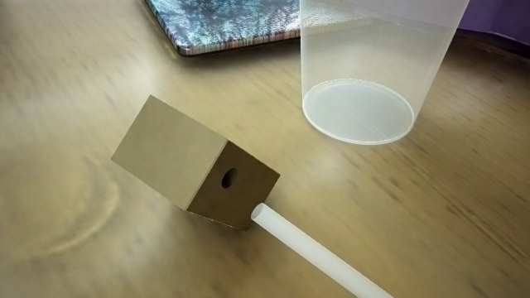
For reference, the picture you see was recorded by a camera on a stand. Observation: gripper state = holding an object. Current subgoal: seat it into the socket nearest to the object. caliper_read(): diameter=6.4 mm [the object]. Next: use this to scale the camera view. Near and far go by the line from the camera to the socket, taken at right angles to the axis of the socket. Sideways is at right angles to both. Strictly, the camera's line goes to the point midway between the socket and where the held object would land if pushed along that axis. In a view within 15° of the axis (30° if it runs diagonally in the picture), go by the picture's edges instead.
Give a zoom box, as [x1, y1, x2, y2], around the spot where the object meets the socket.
[190, 138, 350, 298]
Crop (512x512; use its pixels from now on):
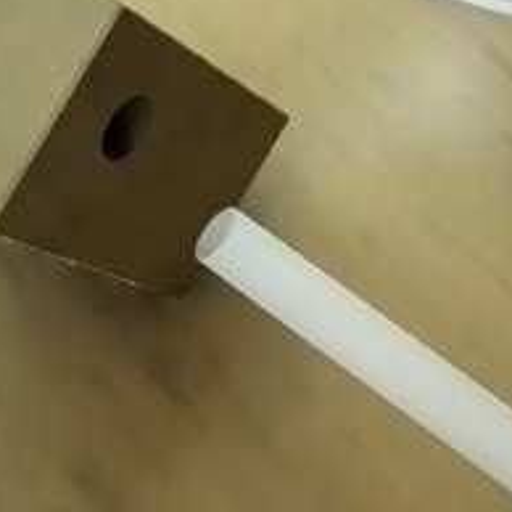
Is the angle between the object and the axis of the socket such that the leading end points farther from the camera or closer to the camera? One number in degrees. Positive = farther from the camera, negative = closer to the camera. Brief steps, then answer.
If it were straight, the object would be seen about 65° from end-on
It's seen about 68° from end-on
Its back end leans 68 - 65 = 3° farther from the camera, so its leading end points closer to the camera
Final answer: -3
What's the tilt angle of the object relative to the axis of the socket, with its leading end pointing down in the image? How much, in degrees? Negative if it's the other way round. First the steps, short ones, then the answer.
Leading end at (216, 233)
30 mm back along its center line: (447, 403)
If it were straight, that would be at (453, 386)
The difference has a component of 17.9 px down in the image
At about 10.45 px/mm, that's 17.9 / 10.45 = 1.7 mm
Its back end leans asin(1.7 / 30) = 3° that way, so its leading end points up in the image
Final answer: -3
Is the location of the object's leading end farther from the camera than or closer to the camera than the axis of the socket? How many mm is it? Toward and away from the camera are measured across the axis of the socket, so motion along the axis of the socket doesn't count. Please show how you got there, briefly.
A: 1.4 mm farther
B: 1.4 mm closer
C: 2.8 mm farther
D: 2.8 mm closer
Leading end at (216, 233), socket at (127, 127)
Gap along the axis ≈ 14.2 mm
Pushed straight in, it lands at (116, 169)
Its miss has a component of 12.6 px farther from the camera
Scale that way ≈ 4.55 px/mm
Offset = 12.6 / 4.55 = 2.8 mm
Final answer: C
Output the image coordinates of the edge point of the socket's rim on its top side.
(147, 96)
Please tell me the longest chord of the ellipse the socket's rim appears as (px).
75
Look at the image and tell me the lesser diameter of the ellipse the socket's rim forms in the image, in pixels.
37
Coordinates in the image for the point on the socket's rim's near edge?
(111, 117)
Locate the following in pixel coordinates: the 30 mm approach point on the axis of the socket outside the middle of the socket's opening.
(351, 267)
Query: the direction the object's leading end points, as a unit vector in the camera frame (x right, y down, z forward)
[-0.76, -0.50, 0.43]
